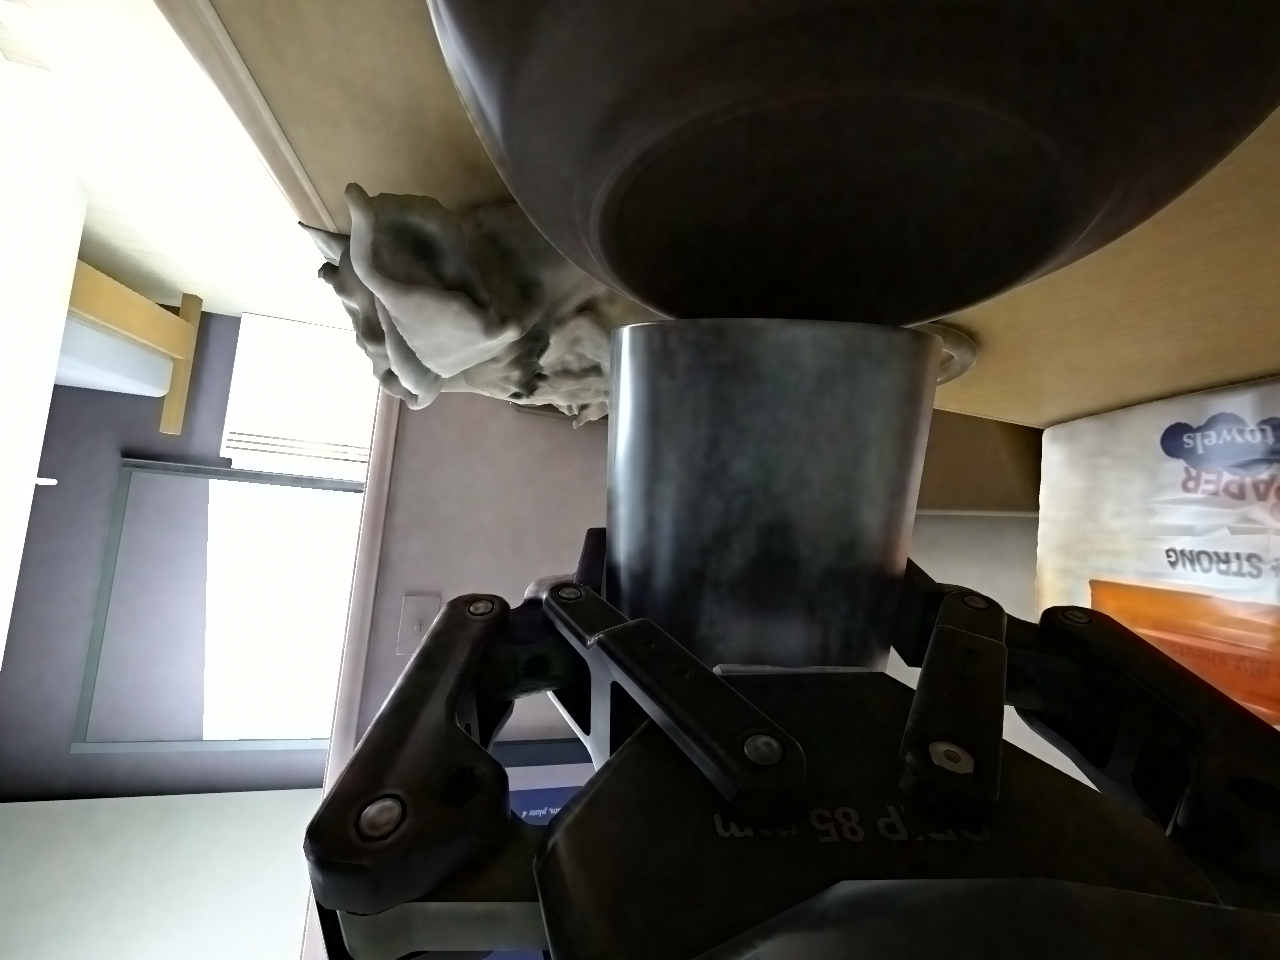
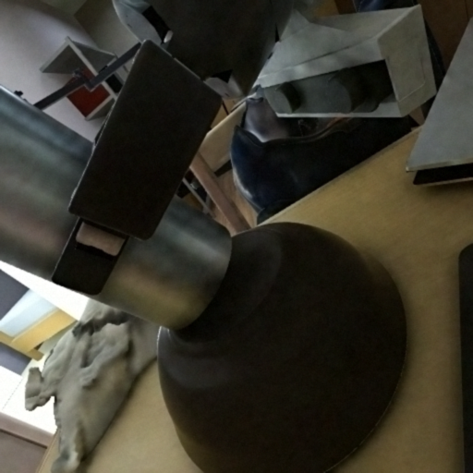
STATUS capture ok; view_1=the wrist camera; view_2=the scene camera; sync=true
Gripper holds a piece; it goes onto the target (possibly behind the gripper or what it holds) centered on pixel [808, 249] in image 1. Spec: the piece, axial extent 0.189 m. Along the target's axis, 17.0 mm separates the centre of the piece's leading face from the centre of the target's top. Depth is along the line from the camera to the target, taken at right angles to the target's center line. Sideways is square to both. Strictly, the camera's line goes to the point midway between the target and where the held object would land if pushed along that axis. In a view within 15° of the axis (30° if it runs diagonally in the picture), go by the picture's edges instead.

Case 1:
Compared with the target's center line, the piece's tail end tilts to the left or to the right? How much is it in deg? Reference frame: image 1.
1° left

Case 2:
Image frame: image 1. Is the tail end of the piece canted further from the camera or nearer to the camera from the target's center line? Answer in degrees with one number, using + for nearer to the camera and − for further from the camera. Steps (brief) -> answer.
If it were straight, the piece would be seen about 69° from end-on
It's seen about 85° from end-on
Its tail end leans 85 - 69 = 16° further from the camera, so its leading end points nearer to the camera
Answer: -16

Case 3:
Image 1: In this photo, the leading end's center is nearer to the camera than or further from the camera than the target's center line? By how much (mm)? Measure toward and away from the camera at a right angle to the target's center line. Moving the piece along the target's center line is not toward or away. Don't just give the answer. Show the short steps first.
Image 1: leading end at (765, 338), target at (808, 249)
Image 2: leading end at (194, 274), target at (225, 280)
Let g be the gap along the axis, d the offset away from image 1's camera, and s the offset to the right in image 1
s ≈ -8.5 mm
In image 1 it looks 20.5 mm out along the axis: 0.87 g + 0.49 d + 0.02 s = 20.5
In image 2 it looks -12.5 mm across the axis (right is positive): -1.0 d + 0.08 s = -12.5
Solving: g = 17.1 mm, d = 11.8 mm
Answer: 11.8 mm further

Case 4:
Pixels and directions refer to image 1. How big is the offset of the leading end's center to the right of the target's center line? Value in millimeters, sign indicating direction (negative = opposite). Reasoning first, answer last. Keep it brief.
Leading end at (765, 338), target at (808, 249)
Gap along the axis ≈ 17.0 mm
Pushed straight on, it lands at (770, 275)
Its miss has a component of 35.5 px to the left
Scale that way ≈ 4.17 px/mm
Offset = 35.5 / 4.17 = 8.5 mm
Answer: -8.5
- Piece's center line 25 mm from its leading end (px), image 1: (757, 434)
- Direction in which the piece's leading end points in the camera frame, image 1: [0.05, -0.98, -0.19]
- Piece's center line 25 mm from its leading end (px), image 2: (164, 258)
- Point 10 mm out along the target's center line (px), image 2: (217, 271)
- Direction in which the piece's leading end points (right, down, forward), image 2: [0.74, 0.49, 0.47]
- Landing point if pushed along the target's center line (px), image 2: (209, 288)

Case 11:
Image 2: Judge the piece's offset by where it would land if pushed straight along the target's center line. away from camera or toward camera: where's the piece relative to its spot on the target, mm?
away from camera, 8.0 mm
